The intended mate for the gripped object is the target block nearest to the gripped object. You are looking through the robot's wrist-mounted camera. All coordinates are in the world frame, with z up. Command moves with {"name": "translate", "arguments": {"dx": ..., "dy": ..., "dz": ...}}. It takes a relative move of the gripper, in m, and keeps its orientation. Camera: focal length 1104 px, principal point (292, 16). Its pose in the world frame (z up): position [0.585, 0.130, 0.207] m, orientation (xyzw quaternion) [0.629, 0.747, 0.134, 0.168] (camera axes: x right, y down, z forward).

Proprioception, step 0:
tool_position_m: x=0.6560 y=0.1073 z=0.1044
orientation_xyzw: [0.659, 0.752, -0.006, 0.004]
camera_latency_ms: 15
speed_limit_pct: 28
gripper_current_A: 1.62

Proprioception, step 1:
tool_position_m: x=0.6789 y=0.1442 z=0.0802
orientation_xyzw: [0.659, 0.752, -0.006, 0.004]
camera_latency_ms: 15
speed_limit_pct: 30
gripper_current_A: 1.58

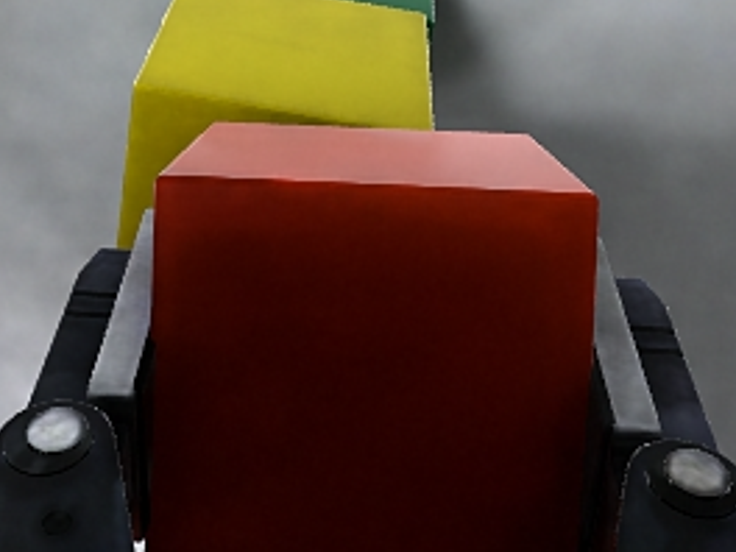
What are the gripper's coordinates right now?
x=0.6789 y=0.1442 z=0.0802

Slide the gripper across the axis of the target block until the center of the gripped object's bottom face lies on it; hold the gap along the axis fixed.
{"name": "translate", "arguments": {"dx": 0.0050, "dy": -0.0170, "dz": 0.0000}}

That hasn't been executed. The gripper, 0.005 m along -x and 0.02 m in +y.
{"name": "translate", "arguments": {"dx": -0.0050, "dy": 0.0200, "dz": 0.0000}}
